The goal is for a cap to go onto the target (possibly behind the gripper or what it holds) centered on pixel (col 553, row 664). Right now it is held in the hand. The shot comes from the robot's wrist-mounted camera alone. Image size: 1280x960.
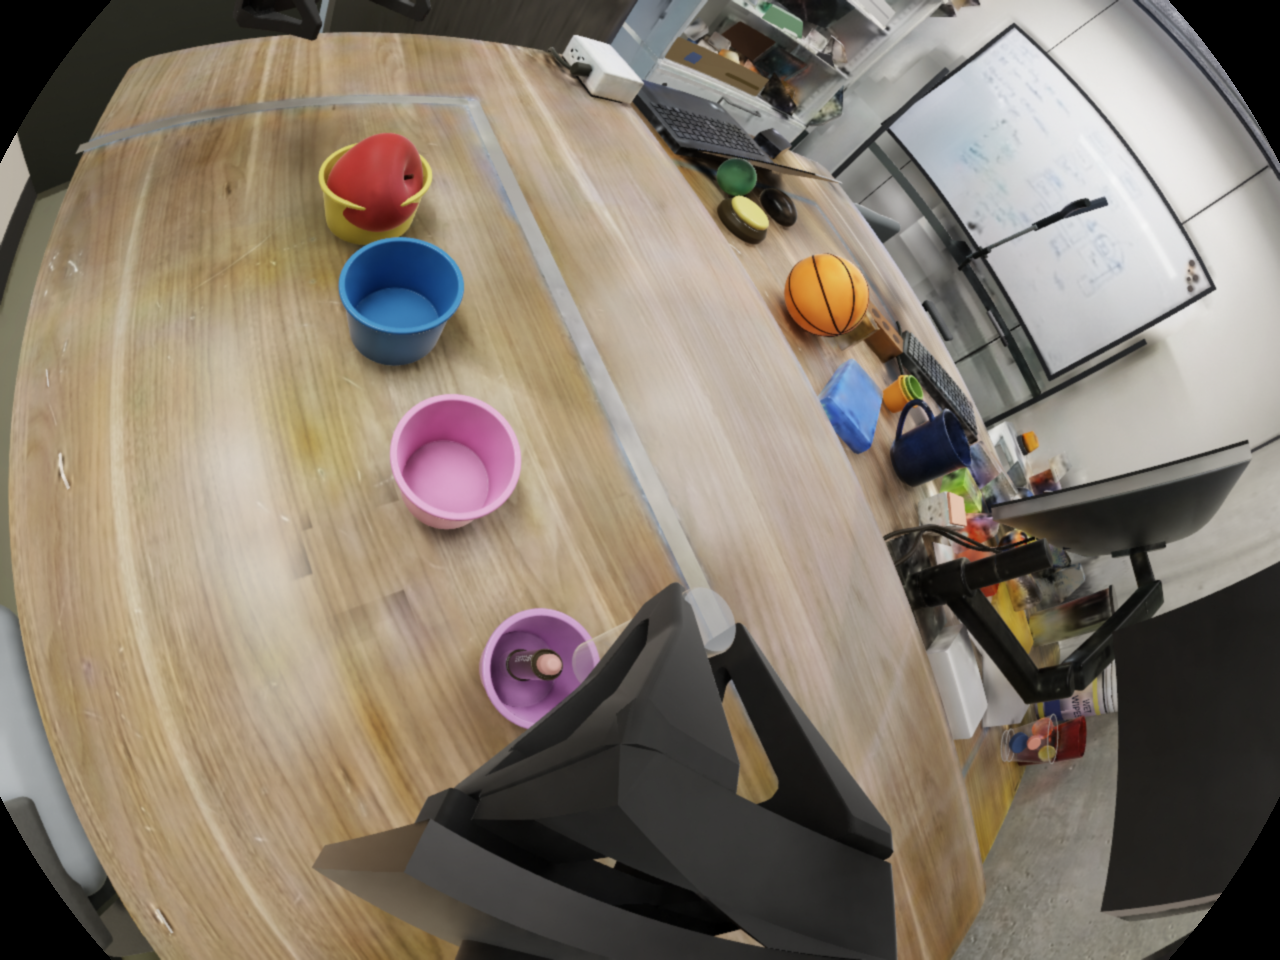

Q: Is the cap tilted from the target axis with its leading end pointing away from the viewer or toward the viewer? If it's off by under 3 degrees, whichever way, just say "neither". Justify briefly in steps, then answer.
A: Leading end at (597, 666)
50 mm back along its center line: (690, 629)
If it were straight, that would be at (676, 663)
The difference has a component of 18.6 px away from the viewer
At about 3.06 px/mm, that's 18.6 / 3.06 = 6.1 mm
Its back end leans asin(6.1 / 50) = 7° that way, so its leading end points toward the viewer
=> toward
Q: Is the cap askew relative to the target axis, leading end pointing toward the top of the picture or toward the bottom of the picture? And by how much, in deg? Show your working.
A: Leading end at (597, 666)
50 mm back along its center line: (690, 629)
If it were straight, that would be at (676, 663)
The difference has a component of 32.9 px toward the top of the picture
At about 3.64 px/mm, that's 32.9 / 3.64 = 9.0 mm
Its back end leans asin(9.0 / 50) = 10° that way, so its leading end points toward the bottom of the picture
=> 10 degrees down
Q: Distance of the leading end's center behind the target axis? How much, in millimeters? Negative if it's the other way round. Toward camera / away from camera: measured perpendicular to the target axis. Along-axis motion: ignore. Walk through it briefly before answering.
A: Leading end at (597, 666), target at (553, 664)
Gap along the axis ≈ 53.5 mm
Pushed straight on, it lands at (547, 667)
Its miss has a component of 6.2 px toward the viewer
Scale that way ≈ 2.09 px/mm
Offset = 6.2 / 2.09 = 3.0 mm
=> -3.0
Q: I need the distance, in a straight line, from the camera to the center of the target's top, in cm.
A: 22.8 cm
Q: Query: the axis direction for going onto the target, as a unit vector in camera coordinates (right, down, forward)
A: [-0.49, 0.34, 0.80]
